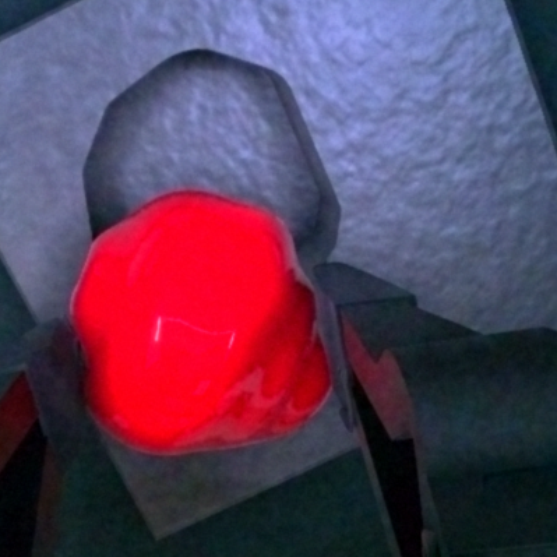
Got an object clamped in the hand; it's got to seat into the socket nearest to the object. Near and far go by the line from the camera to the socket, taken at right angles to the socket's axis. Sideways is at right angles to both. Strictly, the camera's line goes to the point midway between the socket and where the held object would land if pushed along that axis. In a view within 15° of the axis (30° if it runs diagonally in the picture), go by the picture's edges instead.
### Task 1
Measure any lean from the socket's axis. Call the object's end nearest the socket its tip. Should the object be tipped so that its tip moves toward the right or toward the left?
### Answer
Its tip should move toward the left.
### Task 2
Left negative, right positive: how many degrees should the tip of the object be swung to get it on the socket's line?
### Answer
-13°
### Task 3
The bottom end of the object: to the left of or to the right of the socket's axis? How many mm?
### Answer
14.5 mm left
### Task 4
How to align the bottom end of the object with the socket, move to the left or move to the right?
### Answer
Right
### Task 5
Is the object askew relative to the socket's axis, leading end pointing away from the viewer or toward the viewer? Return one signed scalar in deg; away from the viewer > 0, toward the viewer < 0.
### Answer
-5
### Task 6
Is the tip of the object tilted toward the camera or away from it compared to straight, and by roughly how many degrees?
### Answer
Toward the camera, 5°
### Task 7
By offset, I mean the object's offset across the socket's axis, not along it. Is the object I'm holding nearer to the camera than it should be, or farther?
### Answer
It's farther than it should be.
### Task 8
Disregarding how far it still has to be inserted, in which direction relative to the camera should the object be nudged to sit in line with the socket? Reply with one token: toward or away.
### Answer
toward
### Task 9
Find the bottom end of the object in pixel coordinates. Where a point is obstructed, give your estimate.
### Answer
x=204, y=321
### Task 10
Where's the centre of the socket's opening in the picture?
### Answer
x=212, y=193
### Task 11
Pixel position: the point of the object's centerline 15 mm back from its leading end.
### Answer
x=203, y=362
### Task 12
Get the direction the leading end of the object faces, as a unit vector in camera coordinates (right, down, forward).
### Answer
[0.07, -0.46, 0.89]
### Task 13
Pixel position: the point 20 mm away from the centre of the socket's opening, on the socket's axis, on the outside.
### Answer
x=229, y=213
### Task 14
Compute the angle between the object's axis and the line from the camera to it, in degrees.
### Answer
29
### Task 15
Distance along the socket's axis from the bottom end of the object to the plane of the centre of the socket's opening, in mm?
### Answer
Unclear from nearly end-on: probably 9 to 28 mm. A look from the side would help.
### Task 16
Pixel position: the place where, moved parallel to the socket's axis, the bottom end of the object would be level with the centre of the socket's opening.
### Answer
x=194, y=301
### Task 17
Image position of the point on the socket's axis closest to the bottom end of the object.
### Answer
x=223, y=206
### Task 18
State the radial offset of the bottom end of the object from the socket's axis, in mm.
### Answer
23.1
